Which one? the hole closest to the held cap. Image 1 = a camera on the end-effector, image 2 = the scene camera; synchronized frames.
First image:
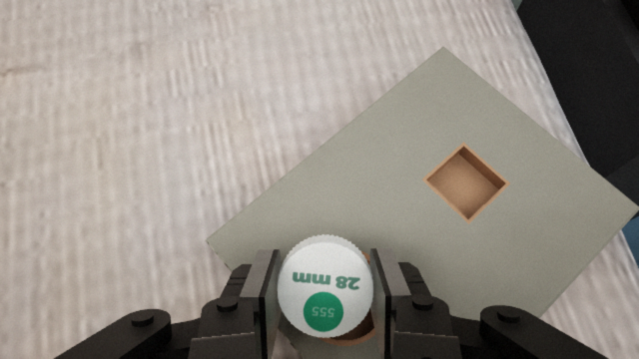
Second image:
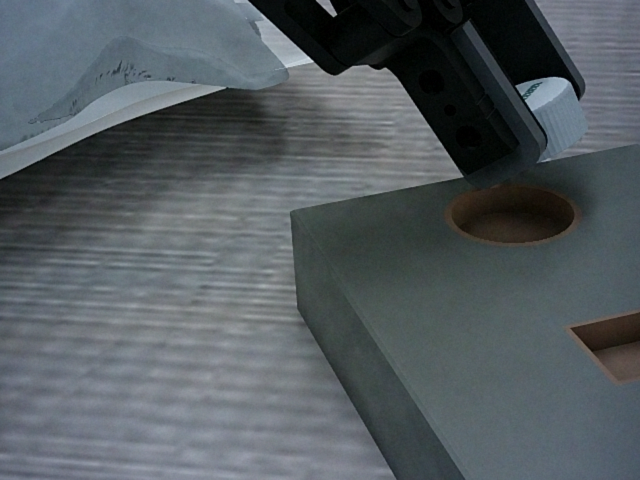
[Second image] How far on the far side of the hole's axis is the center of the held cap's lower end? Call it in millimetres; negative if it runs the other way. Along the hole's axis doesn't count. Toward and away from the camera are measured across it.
5.7
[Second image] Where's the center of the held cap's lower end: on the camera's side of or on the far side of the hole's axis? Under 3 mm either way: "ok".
Far side
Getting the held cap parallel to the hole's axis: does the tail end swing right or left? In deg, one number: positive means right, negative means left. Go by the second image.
21
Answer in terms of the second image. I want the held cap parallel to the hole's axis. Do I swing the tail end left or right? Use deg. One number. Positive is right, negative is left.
21
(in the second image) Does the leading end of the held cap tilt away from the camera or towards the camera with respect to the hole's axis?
Towards
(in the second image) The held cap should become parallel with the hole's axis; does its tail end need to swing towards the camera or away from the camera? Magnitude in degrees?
Towards, 7°
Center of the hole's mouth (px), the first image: (343, 294)
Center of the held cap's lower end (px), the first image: (325, 280)
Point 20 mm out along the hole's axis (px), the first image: (346, 285)
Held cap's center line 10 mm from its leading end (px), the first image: (325, 286)
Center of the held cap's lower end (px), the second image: (530, 146)
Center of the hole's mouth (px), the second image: (512, 213)
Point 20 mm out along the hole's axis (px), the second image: (513, 143)
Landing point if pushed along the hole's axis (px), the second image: (529, 203)
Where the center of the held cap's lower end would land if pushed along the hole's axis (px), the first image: (325, 287)
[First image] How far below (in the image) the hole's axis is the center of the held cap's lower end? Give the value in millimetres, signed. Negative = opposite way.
-2.5
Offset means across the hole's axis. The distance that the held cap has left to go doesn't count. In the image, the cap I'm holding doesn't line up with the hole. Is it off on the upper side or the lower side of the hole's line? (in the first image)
upper
